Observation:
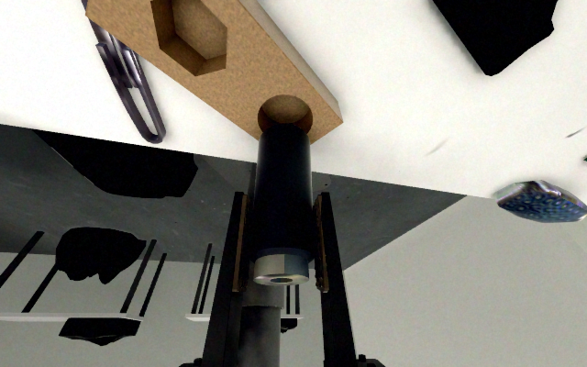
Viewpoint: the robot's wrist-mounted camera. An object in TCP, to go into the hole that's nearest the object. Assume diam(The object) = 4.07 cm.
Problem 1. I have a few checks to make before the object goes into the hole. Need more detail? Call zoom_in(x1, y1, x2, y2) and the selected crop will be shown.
zoom_in(140, 50, 410, 320)
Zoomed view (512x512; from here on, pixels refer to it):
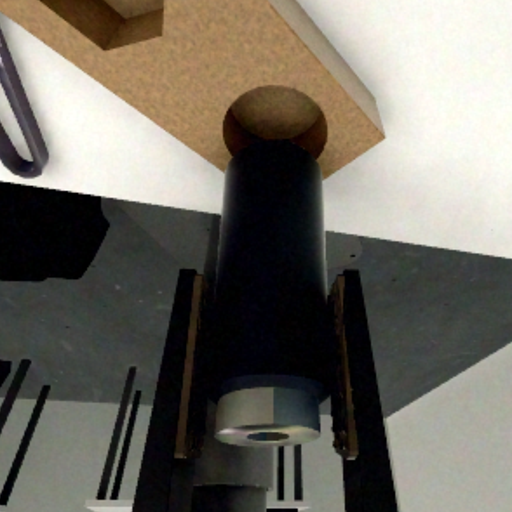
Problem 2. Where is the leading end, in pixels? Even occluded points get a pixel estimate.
(273, 176)
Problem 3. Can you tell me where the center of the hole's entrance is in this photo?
(275, 135)
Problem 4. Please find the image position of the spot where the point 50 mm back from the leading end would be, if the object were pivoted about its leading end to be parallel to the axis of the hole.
(271, 273)
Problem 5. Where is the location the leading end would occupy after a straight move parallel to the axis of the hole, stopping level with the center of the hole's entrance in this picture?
(274, 162)
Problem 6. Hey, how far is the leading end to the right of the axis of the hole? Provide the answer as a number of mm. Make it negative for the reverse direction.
-0.2
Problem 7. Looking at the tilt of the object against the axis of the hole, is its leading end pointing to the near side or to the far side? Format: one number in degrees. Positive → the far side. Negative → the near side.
-1
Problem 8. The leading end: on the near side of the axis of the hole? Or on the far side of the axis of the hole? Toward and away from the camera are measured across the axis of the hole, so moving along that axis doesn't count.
far side
